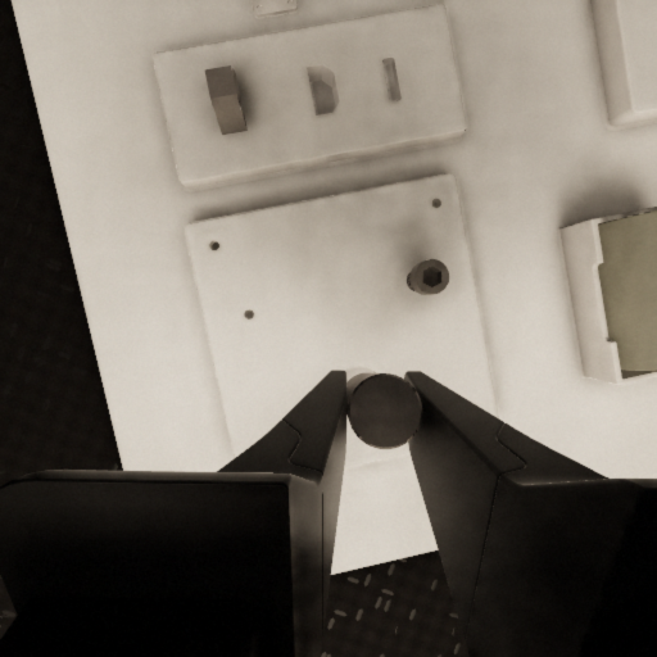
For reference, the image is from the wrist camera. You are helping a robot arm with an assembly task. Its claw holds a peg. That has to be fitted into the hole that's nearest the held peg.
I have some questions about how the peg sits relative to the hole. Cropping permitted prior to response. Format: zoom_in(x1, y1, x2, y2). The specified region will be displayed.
zoom_in(270, 320, 460, 510)
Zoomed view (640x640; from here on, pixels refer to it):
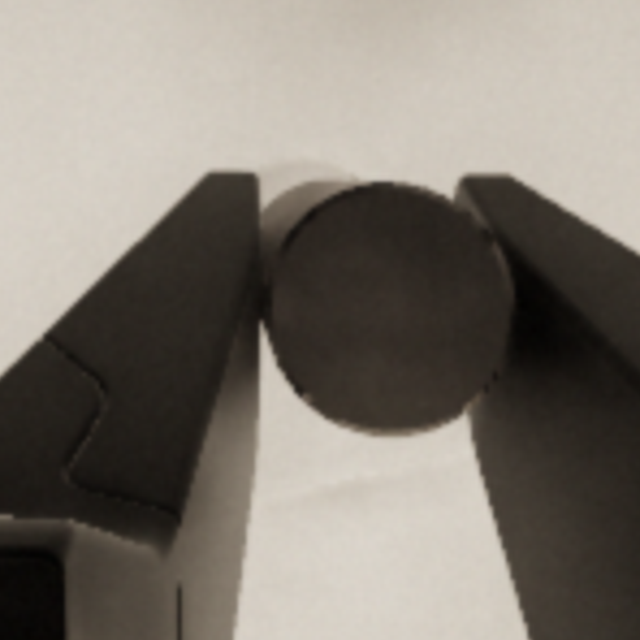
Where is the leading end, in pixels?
(326, 261)
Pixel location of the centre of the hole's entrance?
(302, 224)
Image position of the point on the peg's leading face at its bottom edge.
(327, 343)
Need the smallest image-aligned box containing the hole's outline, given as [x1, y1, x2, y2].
[231, 154, 372, 294]
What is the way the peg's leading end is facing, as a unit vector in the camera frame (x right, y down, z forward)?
[0.01, 0.10, 0.99]
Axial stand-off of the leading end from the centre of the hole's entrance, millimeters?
Can't tell exactly when looking along the axis: about 17 to 35 mm. A look from the side would settle it.
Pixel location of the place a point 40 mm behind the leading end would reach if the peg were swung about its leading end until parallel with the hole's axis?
(412, 385)
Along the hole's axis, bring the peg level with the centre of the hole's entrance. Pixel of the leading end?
(289, 207)
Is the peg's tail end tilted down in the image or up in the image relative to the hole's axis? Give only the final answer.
up
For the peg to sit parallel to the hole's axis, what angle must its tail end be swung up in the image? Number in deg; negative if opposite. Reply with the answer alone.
-9
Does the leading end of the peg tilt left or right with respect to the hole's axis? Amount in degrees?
right, 4°
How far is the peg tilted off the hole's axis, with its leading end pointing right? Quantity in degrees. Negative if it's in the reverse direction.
+4
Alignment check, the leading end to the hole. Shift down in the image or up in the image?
down
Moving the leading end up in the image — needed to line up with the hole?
no
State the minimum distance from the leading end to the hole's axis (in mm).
2.7 mm
